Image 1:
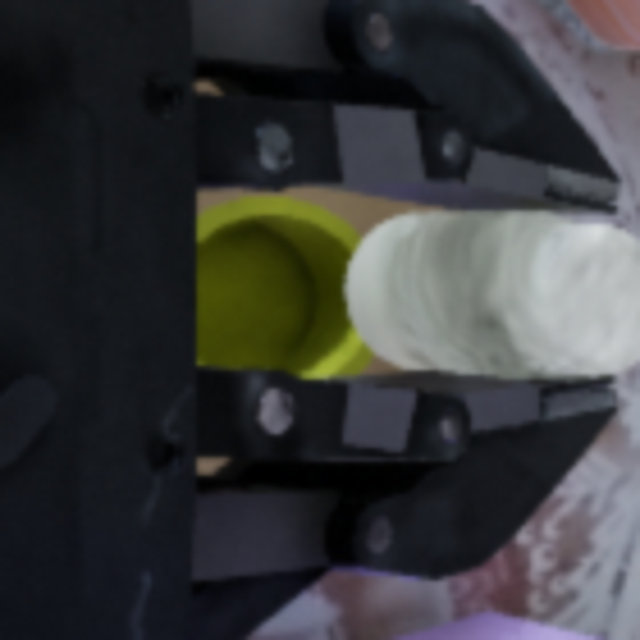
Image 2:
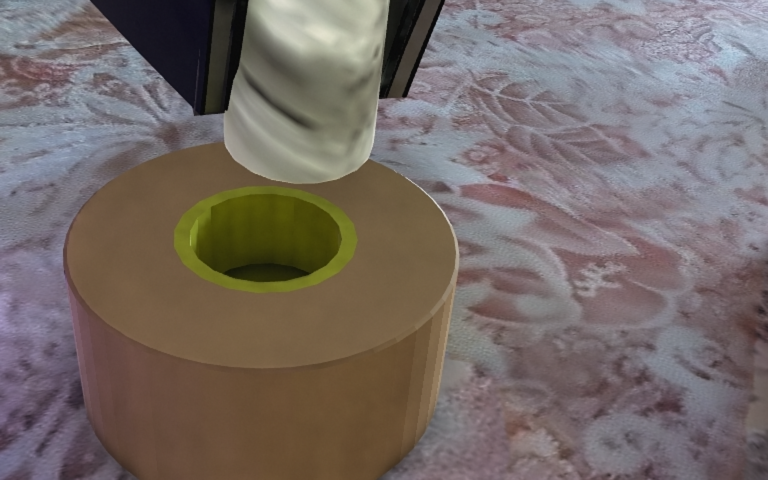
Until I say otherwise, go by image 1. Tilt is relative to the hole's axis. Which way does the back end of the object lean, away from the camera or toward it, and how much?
Away from the camera, 2.0 degrees.
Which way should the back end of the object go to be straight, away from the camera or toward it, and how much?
Toward the camera, 2.0 degrees.
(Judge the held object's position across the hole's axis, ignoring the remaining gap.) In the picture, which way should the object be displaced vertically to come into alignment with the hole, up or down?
Down
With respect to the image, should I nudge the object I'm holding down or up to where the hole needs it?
down
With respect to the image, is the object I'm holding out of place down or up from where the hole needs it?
up
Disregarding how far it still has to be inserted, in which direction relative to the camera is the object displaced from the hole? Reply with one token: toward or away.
away
